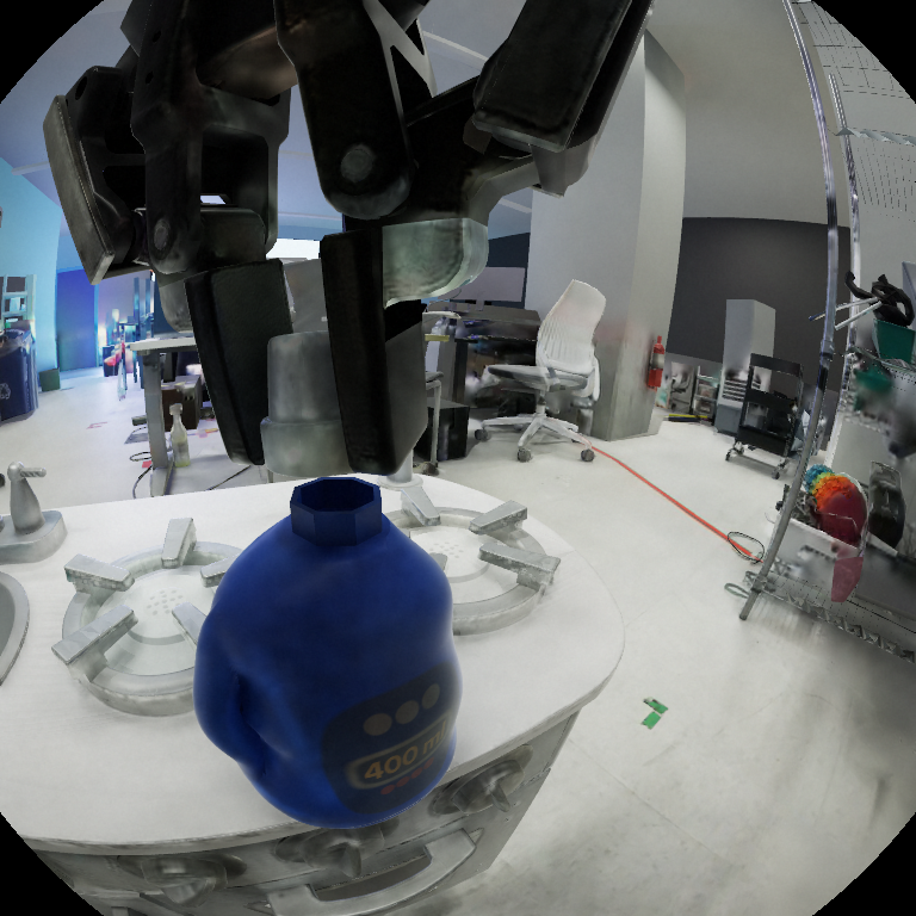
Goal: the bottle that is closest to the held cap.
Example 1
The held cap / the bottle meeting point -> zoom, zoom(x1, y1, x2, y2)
zoom(200, 250, 510, 560)
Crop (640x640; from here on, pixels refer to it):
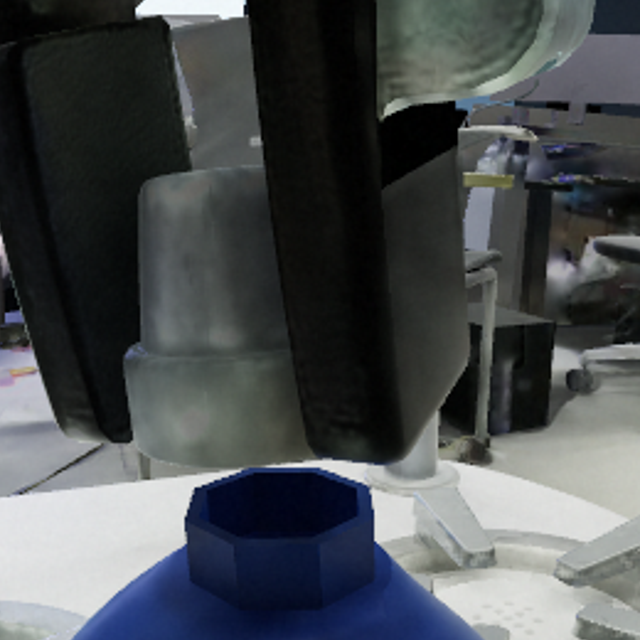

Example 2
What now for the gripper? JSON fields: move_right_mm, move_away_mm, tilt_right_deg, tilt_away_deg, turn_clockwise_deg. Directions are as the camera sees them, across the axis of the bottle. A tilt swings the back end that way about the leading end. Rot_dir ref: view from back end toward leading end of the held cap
{"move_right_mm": 1.3, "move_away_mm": 1.3, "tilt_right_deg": 5, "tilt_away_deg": -3, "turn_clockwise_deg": 0}
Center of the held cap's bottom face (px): (264, 428)
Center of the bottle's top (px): (280, 501)
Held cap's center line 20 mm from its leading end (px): (245, 211)
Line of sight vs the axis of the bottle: 66 degrees
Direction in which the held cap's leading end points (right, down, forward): [0.02, 0.96, 0.29]
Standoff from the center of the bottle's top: 8.0 mm
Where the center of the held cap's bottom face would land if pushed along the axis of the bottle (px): (267, 507)
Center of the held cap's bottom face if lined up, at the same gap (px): (278, 423)
